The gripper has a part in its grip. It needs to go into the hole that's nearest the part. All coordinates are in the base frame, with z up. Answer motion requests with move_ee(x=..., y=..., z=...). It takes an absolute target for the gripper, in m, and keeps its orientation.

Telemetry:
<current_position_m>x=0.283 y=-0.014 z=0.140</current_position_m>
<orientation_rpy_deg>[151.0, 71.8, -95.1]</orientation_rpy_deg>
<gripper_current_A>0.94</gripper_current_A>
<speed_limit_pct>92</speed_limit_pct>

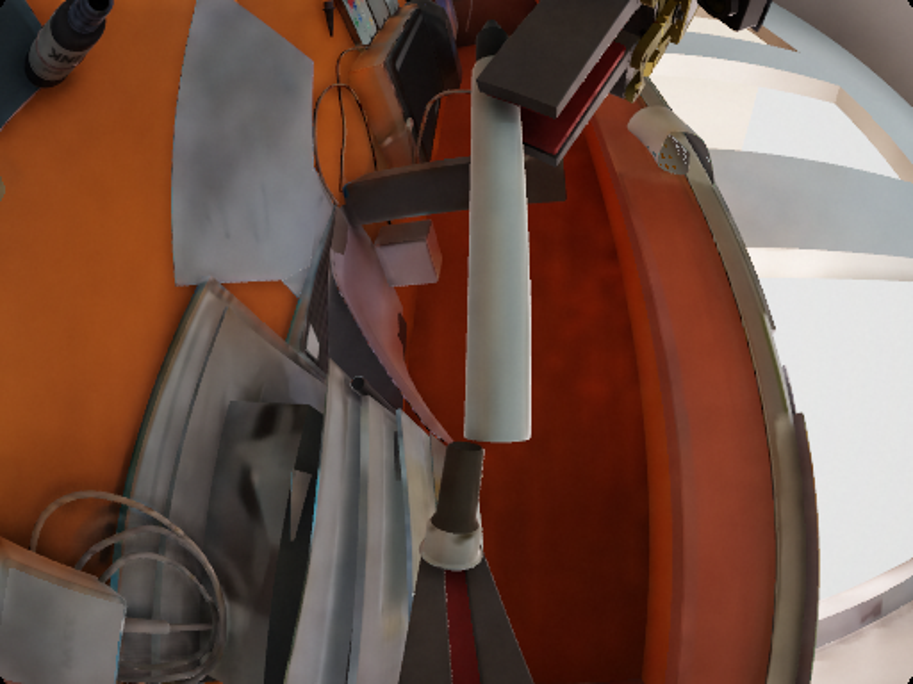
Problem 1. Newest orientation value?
[151.0, 71.8, -95.1]

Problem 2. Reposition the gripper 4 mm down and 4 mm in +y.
move_ee(x=0.283, y=-0.010, z=0.136)
